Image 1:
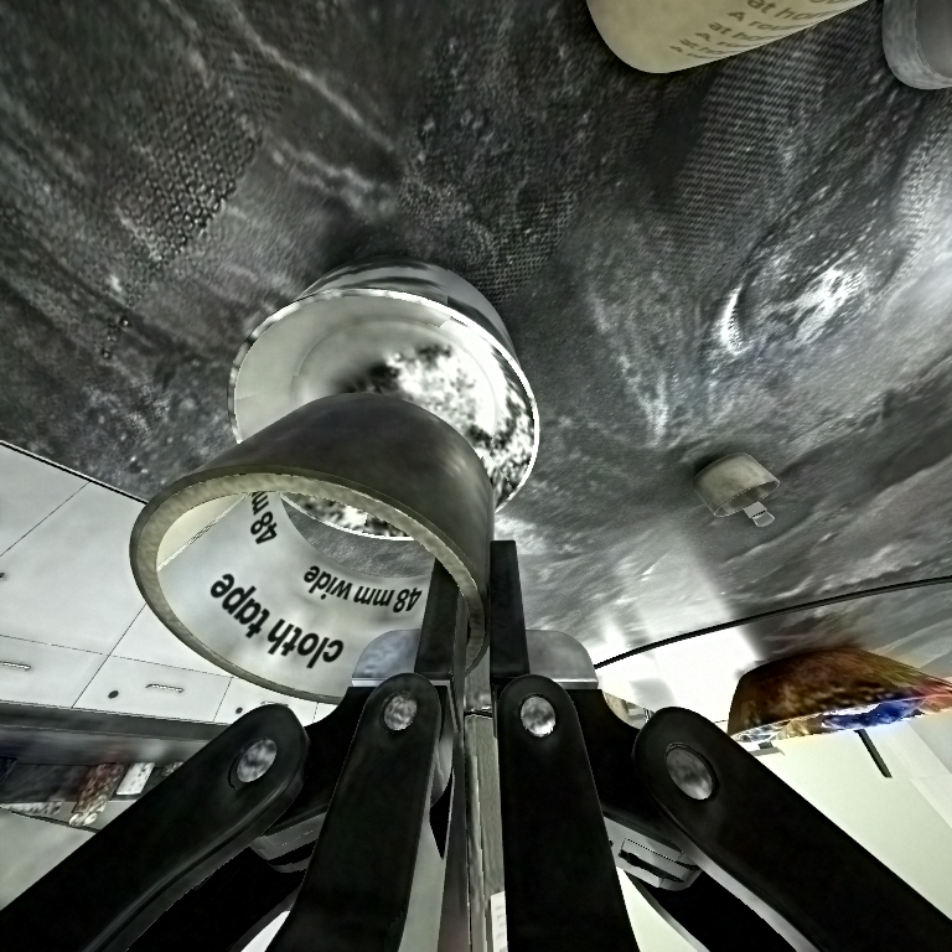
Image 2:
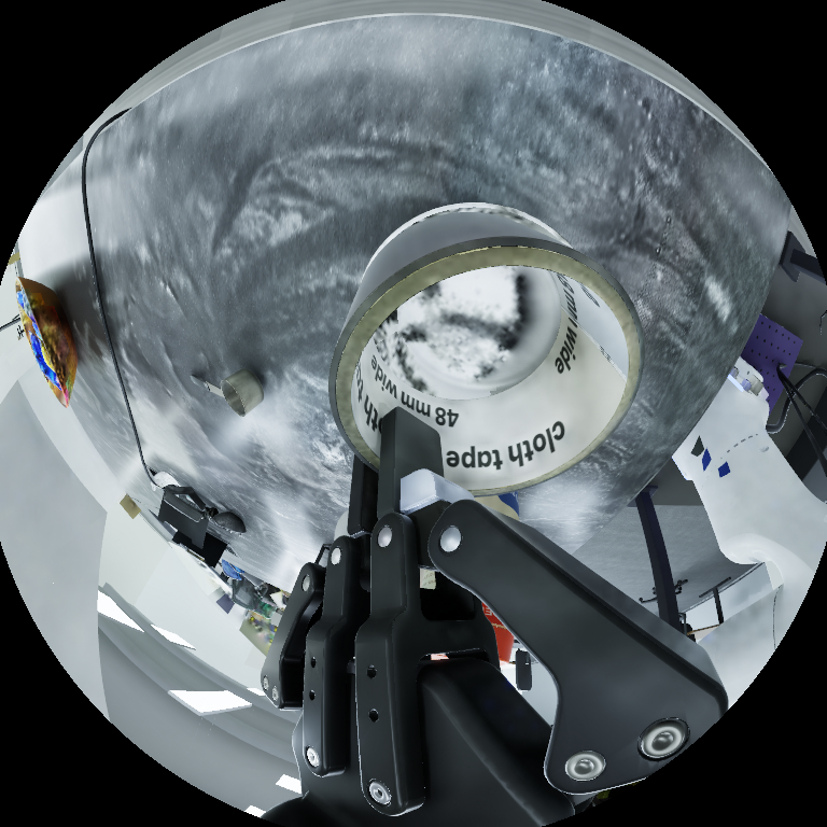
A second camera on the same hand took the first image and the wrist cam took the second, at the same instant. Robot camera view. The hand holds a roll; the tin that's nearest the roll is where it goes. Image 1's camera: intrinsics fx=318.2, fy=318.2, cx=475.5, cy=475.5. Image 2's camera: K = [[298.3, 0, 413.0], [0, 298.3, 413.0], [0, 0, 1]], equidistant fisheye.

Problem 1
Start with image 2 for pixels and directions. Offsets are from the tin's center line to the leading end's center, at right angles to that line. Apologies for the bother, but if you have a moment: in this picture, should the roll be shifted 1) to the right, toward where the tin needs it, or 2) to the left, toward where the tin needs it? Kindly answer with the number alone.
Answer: 1
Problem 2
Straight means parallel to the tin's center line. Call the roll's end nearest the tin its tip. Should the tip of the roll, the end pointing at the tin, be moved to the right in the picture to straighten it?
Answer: Yes
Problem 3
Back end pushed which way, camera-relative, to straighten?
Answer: Toward the camera.
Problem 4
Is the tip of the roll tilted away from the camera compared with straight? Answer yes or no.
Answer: no
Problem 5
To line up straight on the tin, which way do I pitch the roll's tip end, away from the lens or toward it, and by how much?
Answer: Away from the lens, 4.8°
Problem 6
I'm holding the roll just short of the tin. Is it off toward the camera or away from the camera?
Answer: It's off toward the camera.
